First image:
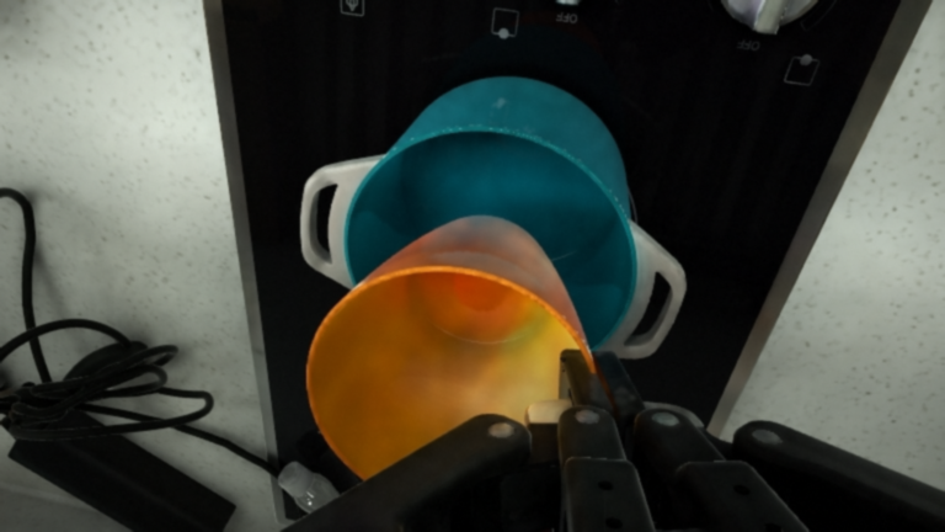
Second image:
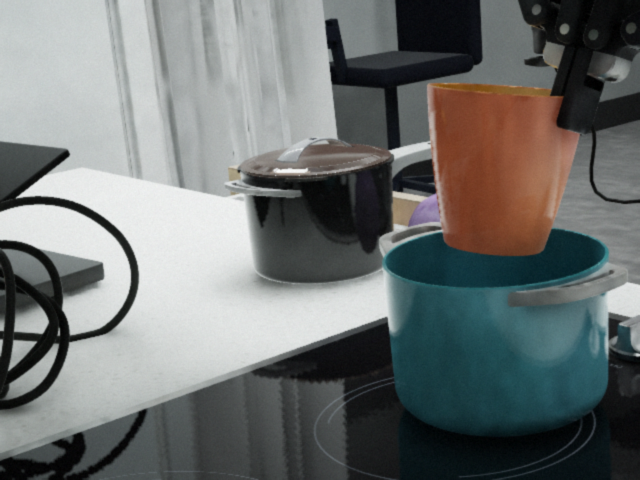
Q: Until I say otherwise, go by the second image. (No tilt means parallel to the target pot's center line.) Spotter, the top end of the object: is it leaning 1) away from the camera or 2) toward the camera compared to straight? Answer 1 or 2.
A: 1
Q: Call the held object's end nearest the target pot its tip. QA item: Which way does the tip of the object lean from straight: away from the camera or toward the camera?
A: The tip leans 5° toward the camera.
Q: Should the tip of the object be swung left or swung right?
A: It should be swung right.
